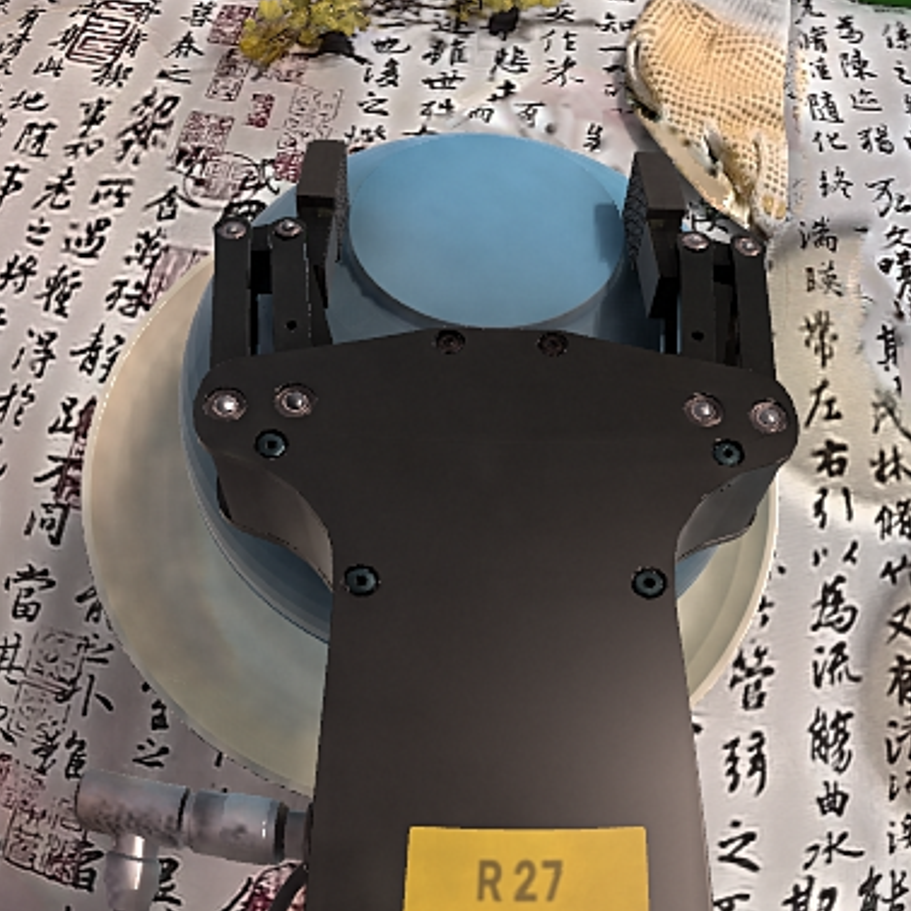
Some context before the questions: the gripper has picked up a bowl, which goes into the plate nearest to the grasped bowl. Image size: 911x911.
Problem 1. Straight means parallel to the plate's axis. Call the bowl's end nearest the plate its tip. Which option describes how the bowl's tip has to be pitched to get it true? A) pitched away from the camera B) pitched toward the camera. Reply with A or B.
A

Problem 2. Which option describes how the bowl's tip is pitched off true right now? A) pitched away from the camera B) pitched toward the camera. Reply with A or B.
B

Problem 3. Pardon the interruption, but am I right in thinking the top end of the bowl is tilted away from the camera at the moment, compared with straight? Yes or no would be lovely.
Yes

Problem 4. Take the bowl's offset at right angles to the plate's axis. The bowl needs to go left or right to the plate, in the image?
Left

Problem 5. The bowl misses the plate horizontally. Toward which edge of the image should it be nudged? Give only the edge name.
left

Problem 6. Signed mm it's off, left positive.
-10.6 mm

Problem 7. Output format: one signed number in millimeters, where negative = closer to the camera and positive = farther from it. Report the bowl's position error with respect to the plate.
8.6

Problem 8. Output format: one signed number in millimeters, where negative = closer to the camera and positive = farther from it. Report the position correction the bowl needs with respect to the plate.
-8.6
